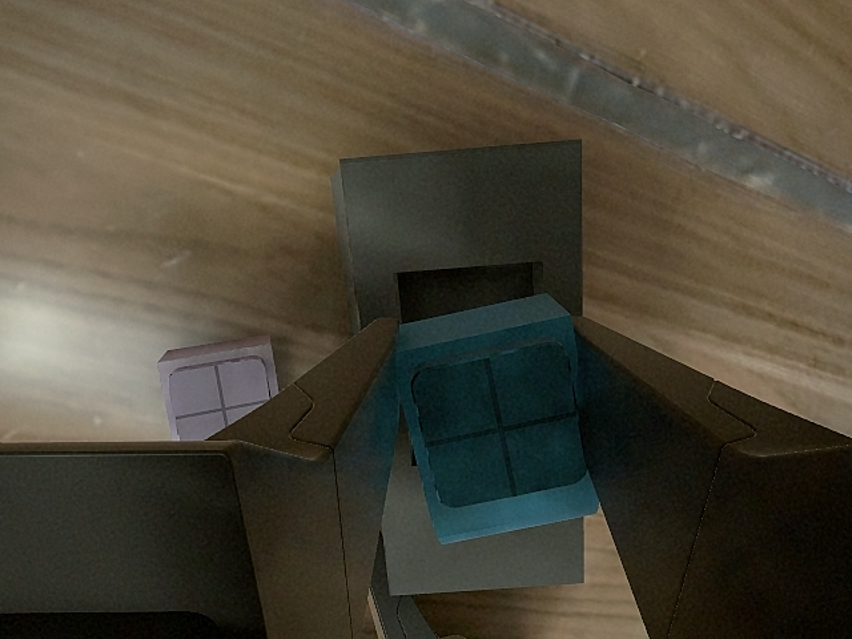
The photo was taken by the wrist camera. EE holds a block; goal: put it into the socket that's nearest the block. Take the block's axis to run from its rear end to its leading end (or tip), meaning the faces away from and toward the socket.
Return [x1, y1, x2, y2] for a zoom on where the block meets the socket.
[180, 199, 620, 639]
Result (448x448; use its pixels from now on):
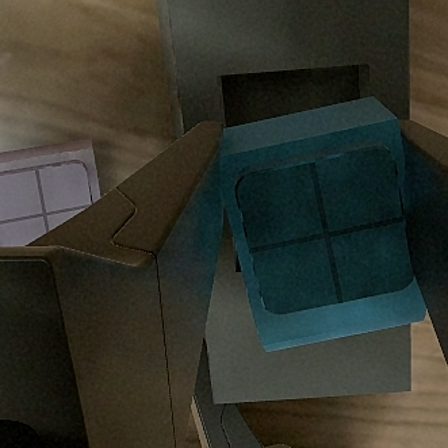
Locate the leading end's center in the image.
[318, 221]
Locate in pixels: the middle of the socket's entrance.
[299, 173]
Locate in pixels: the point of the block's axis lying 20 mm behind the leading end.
[332, 266]
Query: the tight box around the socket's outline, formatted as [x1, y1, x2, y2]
[216, 63, 374, 272]
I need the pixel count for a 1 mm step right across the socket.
4.1
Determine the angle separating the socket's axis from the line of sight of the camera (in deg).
21 deg
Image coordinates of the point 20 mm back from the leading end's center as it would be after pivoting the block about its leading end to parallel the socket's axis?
[330, 270]
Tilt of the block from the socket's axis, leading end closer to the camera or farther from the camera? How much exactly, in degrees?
farther, 2 deg
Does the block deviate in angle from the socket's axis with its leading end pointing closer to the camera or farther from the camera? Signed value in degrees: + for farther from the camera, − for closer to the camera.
2
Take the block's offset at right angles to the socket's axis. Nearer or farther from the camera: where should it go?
nearer
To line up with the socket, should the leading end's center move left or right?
left
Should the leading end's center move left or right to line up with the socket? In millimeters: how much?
left, 1.7 mm
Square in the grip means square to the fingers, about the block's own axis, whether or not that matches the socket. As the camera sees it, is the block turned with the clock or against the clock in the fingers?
against
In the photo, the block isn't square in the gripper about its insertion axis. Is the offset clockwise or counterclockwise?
Counterclockwise
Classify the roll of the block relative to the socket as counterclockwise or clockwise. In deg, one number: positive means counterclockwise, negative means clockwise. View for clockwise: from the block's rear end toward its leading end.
8
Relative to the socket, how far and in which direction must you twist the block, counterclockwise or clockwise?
Twist it 8° clockwise.
